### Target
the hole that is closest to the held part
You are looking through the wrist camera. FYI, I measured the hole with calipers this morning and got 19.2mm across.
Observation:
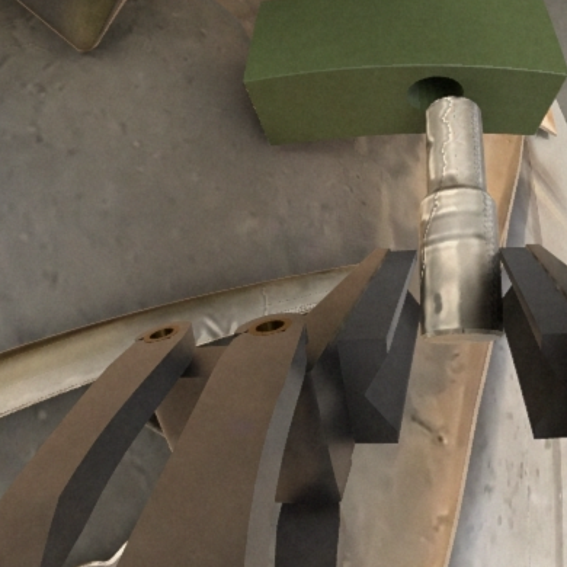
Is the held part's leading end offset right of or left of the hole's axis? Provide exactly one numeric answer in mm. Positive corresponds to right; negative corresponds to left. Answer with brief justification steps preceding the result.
Leading end at (453, 112), hole at (435, 94)
Gap along the axis ≈ 8.5 mm
Pushed straight in, it lands at (450, 93)
Its miss has a component of 15.6 px right
Scale that way ≈ 3.0 px/mm
Offset = 15.6 / 3.0 = 5.2 mm
Answer: 5.2

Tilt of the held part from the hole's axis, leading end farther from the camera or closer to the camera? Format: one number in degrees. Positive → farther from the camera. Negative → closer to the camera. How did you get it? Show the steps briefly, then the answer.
If it were straight, the held part would be seen about 53° from end-on
It's seen about 52° from end-on
Its back end leans 53 - 52 = 1° closer to the camera, so its leading end points farther from the camera
Answer: 1
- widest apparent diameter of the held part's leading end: 55 px
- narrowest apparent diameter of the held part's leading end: 31 px
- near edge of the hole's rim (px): (432, 76)
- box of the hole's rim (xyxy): [406, 76, 463, 111]
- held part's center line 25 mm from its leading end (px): (456, 176)
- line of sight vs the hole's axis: 50°
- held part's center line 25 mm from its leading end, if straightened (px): (461, 175)
